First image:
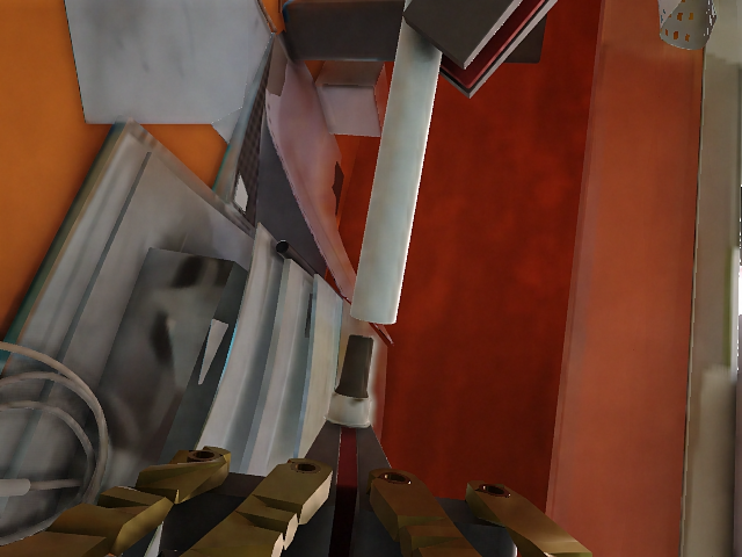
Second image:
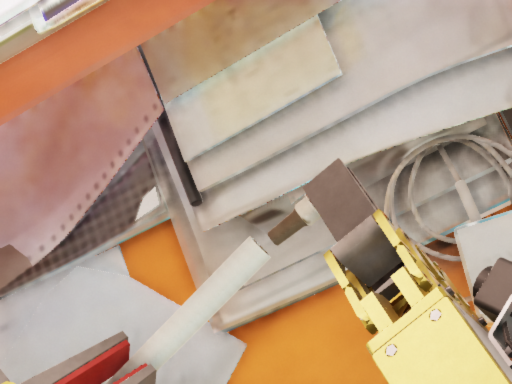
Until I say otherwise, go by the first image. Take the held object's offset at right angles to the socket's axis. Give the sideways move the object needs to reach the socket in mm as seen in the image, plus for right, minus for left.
+2.5 mm
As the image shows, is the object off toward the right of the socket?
No
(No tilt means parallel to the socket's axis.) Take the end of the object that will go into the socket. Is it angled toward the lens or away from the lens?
Away from the lens
